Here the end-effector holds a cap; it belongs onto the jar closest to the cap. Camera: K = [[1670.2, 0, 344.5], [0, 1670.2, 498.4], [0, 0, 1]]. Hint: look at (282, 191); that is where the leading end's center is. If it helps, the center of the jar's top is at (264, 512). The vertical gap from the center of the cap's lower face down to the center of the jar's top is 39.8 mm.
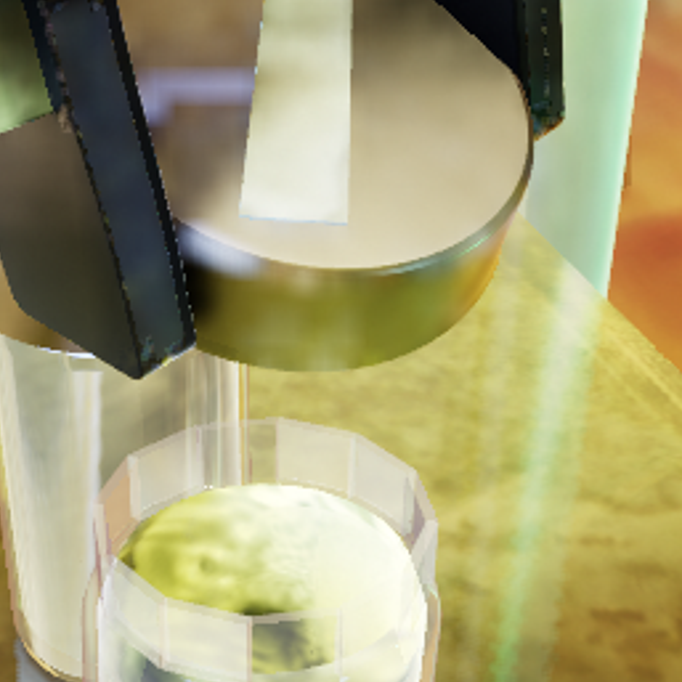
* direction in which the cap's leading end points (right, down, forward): [-0.20, 0.54, 0.82]
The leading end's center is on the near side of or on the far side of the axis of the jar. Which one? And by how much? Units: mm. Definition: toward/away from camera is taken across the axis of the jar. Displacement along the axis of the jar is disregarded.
1 mm to the far side
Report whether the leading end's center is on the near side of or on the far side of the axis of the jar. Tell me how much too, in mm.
1 mm to the far side
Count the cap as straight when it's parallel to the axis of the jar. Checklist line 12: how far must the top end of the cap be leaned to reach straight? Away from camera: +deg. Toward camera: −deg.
21°
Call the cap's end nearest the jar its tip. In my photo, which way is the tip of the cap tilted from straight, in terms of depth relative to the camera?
Away from the camera
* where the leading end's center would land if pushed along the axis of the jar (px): (279, 509)
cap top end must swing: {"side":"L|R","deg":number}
{"side":"L","deg":9}
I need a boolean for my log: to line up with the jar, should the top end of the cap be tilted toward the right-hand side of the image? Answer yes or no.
no
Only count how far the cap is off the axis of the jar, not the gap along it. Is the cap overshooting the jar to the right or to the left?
right
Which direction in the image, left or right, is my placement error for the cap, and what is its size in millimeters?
Right, 2 mm
